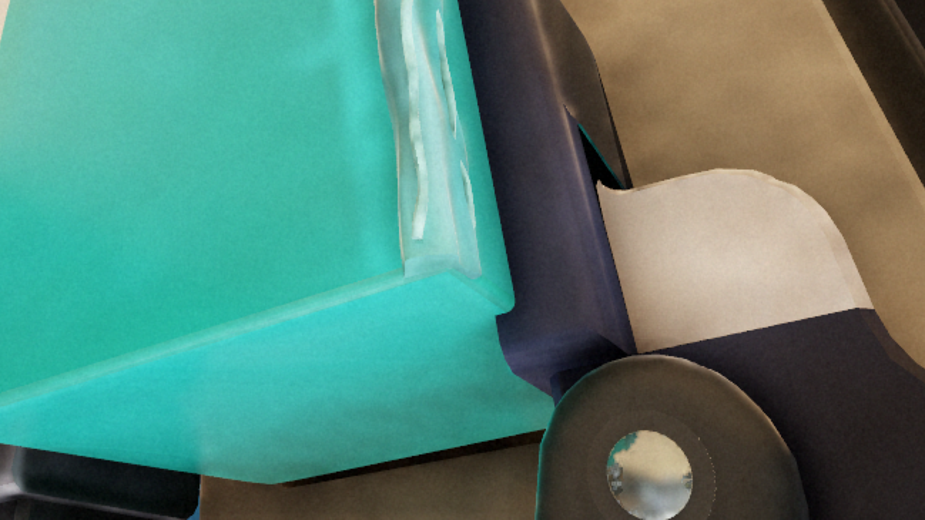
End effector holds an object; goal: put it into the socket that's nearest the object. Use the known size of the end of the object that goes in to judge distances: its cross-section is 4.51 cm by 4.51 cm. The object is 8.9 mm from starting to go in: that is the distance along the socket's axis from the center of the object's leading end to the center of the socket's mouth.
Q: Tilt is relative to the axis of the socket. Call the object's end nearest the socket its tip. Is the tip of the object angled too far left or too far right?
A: Too far right
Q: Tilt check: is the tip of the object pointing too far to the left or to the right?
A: right
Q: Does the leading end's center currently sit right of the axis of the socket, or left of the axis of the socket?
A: Right
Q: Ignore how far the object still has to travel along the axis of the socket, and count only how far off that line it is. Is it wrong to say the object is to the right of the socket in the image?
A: No
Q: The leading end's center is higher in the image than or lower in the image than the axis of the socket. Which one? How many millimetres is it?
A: 1.8 mm lower
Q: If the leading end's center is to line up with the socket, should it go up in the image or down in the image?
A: Up
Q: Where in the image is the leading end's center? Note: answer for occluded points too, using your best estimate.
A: (419, 249)
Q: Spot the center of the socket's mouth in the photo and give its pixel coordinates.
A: (430, 261)
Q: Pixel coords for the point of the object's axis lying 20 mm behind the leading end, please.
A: (328, 185)
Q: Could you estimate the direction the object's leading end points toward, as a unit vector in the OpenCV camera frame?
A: [0.51, 0.45, 0.74]
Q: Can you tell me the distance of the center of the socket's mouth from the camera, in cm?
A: 10.4 cm
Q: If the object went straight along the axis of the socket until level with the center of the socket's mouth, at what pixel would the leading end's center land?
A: (447, 271)
